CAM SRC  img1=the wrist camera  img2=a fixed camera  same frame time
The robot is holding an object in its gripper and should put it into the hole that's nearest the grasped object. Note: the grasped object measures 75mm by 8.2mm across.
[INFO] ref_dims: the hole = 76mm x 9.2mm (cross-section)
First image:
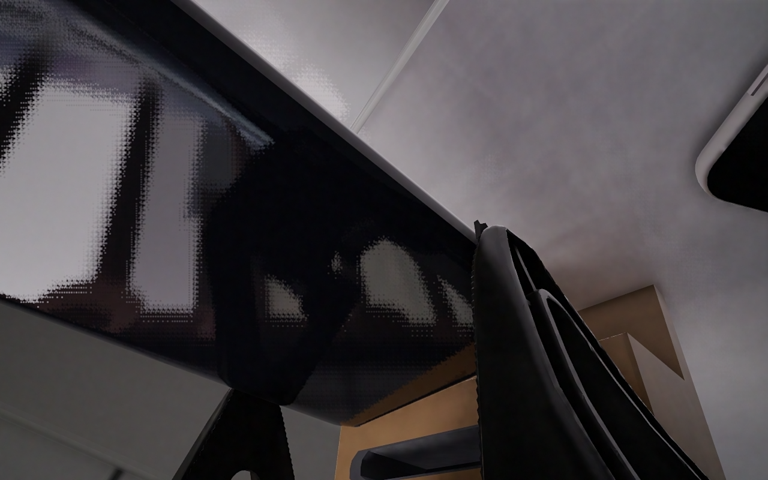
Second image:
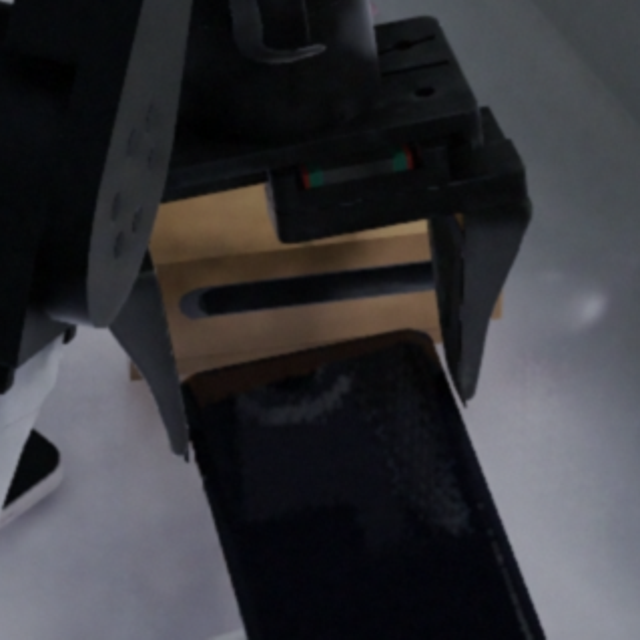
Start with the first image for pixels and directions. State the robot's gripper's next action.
Twist the object 6.3° clockwise, as seen from its rear end. Move the object 15 mm down in the image and 5 mm away from the camera. Then push it straight in.
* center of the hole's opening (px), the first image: [451, 450]
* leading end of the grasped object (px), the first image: [442, 381]
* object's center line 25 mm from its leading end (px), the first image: [371, 344]
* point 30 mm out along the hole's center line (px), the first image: [370, 421]
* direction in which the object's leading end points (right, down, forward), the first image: [0.72, 0.49, 0.50]
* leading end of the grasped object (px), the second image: [300, 356]
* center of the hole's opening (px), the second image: [327, 287]
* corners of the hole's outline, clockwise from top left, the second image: [197, 289], [456, 258], [456, 285], [198, 316]
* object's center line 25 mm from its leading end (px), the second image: [317, 405]
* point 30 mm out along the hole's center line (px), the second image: [349, 343]
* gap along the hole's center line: 17 mm
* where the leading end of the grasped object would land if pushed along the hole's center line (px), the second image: [289, 325]
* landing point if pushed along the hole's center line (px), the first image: [482, 400]
